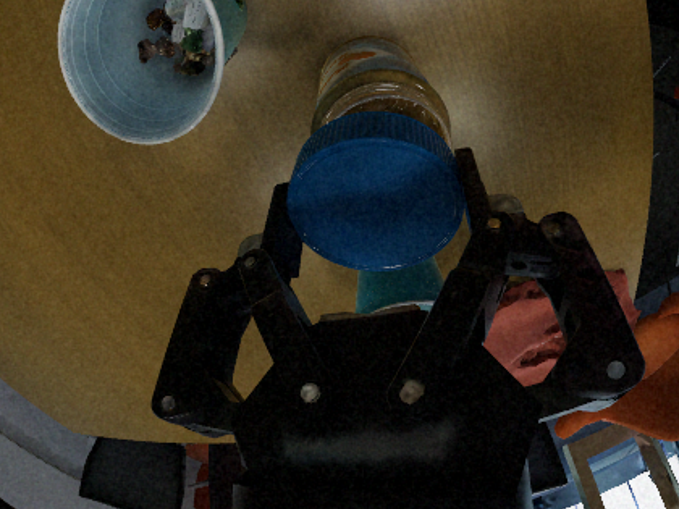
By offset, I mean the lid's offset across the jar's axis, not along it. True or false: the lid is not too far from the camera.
False
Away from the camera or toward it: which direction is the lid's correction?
Toward the camera.
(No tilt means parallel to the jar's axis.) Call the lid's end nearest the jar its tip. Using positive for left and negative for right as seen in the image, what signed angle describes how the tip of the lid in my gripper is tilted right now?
-7°
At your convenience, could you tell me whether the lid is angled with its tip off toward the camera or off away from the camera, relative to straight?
Toward
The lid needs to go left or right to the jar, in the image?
Right
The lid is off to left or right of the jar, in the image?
Left
